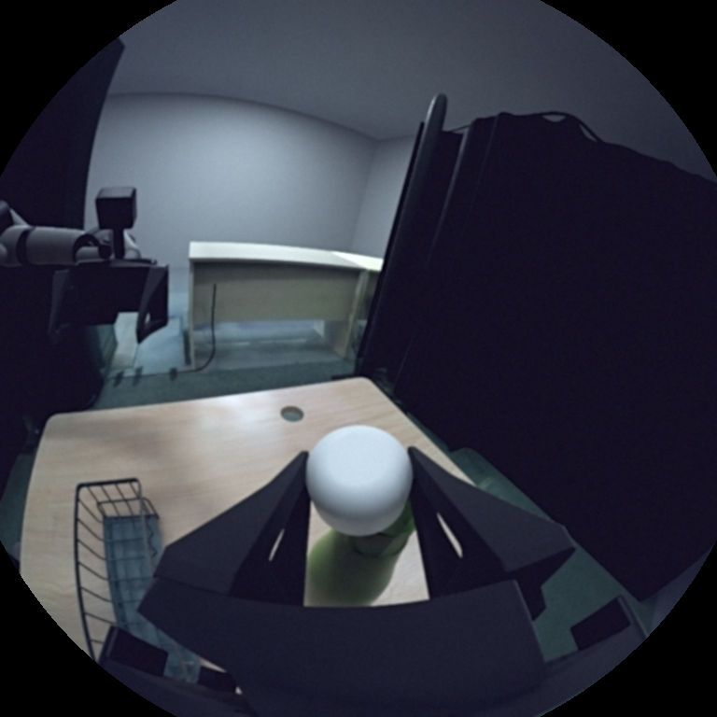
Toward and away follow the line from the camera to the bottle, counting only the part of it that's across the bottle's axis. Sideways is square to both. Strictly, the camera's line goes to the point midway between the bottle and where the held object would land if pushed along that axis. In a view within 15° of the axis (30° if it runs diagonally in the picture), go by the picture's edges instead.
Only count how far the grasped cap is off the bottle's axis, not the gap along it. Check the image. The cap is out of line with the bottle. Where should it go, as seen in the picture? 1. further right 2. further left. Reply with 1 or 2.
1
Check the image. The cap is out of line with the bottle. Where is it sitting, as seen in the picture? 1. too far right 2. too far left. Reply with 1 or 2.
2
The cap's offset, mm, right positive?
-15.6 mm
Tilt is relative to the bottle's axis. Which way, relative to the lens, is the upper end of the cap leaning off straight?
Toward the lens
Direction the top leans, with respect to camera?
Toward the camera.
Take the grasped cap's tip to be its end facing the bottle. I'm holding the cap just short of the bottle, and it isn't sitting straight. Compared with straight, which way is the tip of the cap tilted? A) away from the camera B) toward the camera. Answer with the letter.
A
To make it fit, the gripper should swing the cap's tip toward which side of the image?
Left
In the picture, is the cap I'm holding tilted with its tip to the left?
No
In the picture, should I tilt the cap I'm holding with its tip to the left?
Yes
